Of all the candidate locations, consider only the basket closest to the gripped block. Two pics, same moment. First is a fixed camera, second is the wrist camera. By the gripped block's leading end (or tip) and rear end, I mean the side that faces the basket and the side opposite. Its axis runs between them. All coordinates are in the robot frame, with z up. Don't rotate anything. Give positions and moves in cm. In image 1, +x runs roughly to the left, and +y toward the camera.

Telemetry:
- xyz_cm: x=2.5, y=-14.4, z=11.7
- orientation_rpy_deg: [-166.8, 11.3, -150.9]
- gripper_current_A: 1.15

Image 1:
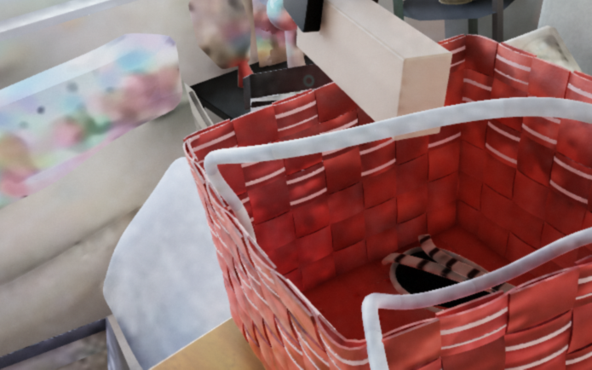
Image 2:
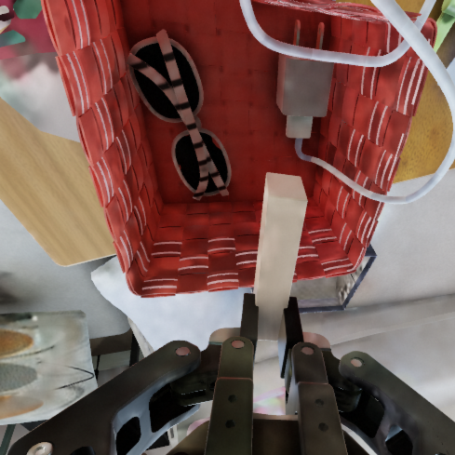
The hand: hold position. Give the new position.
x=2.5, y=-14.4, z=11.7
